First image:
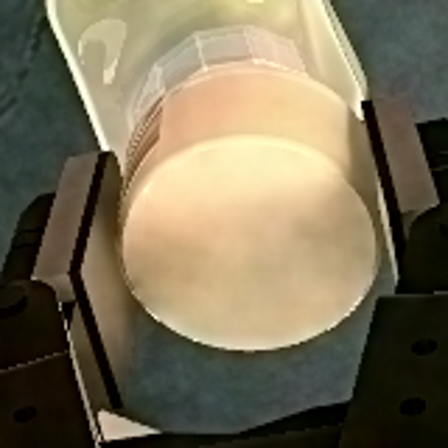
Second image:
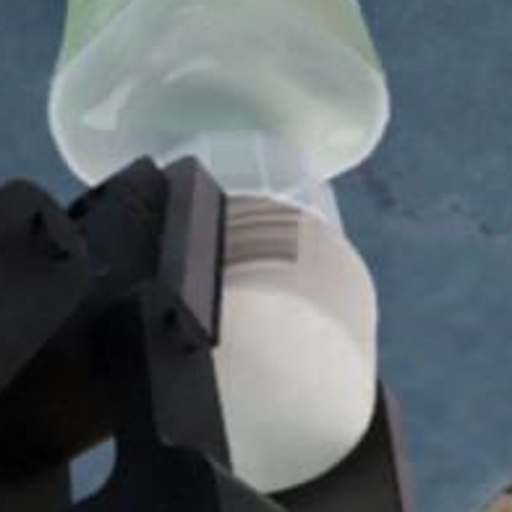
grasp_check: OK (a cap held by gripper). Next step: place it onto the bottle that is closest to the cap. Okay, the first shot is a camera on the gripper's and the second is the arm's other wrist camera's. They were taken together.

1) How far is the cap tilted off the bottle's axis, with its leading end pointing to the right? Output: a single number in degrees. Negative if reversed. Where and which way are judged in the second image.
9
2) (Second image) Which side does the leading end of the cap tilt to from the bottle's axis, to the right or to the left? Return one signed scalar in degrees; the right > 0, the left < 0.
9
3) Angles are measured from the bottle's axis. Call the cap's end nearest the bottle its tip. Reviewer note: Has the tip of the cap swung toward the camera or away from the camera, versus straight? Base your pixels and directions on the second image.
The tip has swung 5° away from the camera.
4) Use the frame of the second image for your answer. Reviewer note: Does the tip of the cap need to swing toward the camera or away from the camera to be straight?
The tip needs to swing 5° toward the camera.
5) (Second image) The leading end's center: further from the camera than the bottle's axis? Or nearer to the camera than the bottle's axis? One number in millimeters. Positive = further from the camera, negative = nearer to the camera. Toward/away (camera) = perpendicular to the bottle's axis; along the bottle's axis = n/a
0
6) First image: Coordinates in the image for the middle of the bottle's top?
(243, 156)
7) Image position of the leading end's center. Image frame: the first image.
(250, 176)
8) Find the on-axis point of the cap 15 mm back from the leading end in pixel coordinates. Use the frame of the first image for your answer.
(249, 232)
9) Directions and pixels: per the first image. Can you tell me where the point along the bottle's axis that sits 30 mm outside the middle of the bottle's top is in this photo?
(268, 247)
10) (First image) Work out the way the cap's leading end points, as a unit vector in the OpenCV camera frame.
[0.04, -0.49, 0.87]
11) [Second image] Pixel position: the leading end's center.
(242, 309)
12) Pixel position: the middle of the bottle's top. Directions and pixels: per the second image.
(240, 278)
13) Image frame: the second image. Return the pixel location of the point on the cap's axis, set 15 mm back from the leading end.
(234, 375)
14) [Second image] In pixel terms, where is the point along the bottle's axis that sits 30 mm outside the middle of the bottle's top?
(258, 421)
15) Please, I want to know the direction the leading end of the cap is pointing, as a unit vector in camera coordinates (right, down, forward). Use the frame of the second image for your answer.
[0.07, -0.62, 0.78]
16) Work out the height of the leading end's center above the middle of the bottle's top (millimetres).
7
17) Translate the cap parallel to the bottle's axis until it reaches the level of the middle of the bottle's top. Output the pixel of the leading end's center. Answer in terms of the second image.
(239, 279)
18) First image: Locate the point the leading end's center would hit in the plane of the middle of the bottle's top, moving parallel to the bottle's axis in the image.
(245, 157)
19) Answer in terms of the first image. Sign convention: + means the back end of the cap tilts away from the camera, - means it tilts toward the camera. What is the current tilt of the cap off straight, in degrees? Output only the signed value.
+5
